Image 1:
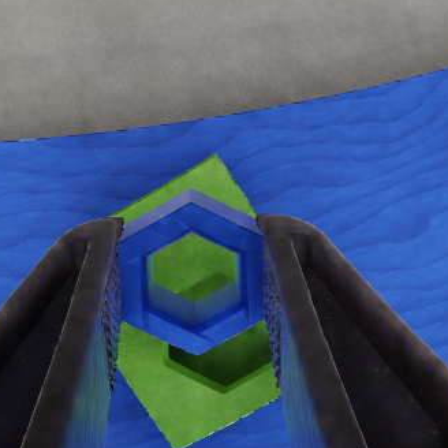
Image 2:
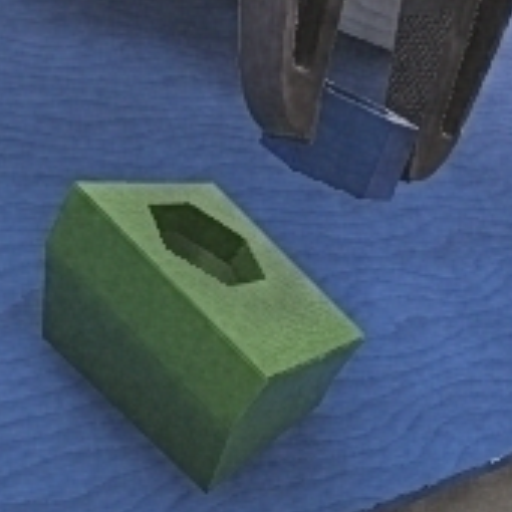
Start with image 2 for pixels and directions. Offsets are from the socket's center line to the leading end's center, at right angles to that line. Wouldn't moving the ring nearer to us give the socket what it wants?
No
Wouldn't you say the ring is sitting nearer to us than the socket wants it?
Yes
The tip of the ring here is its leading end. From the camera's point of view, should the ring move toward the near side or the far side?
Toward the far side.
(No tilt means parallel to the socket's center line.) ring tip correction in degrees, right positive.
-12.9
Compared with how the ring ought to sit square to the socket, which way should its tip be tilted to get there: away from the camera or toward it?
Away from the camera
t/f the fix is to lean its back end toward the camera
true
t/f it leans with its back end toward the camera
false
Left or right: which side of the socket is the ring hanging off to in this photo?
right
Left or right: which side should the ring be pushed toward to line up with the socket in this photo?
left
